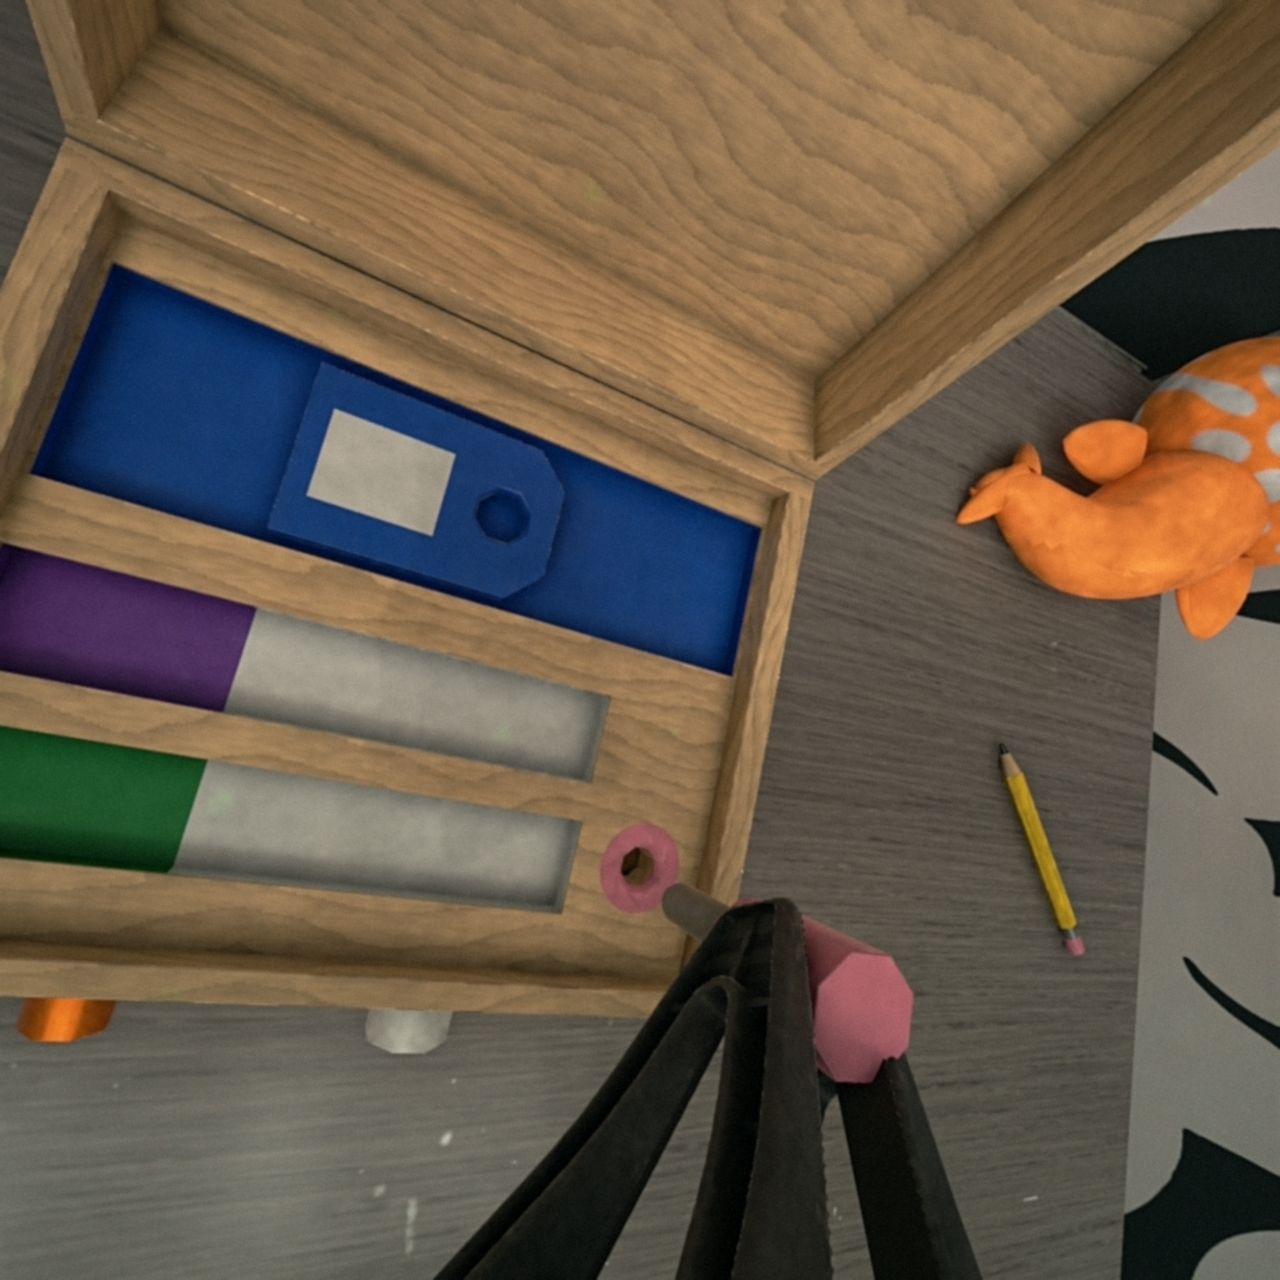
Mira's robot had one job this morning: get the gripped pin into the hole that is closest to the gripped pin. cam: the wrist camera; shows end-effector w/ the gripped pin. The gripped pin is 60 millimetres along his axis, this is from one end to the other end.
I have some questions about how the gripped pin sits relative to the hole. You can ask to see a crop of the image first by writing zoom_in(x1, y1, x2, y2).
zoom_in(550, 800, 780, 1030)
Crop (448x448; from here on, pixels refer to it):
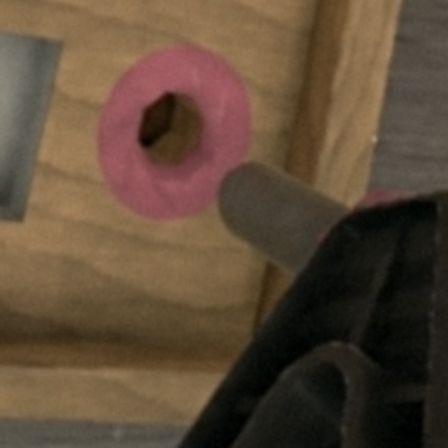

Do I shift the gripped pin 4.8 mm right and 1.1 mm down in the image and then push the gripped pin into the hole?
Not yet. Tilt the gripped pin's rear end 4 deg right and 4 deg down in the image, pivoting on its leading end. Then make that move, and push it straight in.

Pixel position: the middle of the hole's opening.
[176, 132]

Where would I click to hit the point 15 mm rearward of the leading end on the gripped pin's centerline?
[299, 229]

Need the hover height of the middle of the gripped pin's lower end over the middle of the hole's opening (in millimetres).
26.1 mm
